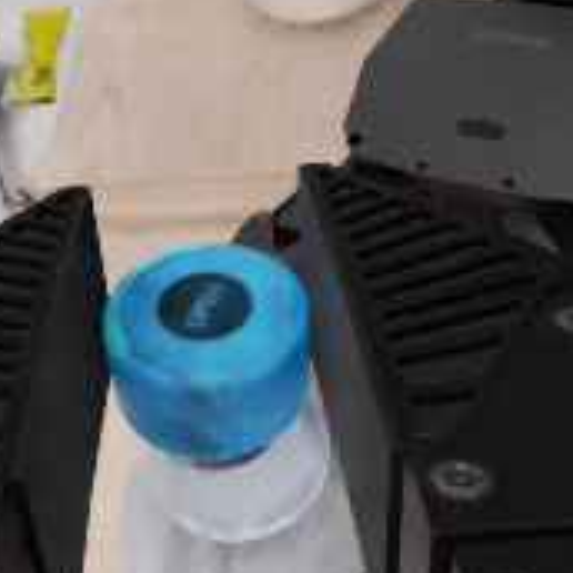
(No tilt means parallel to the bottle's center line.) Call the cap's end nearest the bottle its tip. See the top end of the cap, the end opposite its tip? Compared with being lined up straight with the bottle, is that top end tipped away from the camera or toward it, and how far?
Away from the camera, 6 degrees.

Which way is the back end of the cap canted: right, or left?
It's canted right.

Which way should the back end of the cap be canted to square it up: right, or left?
It should be canted left.

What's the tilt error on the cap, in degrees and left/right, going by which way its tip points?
11° left
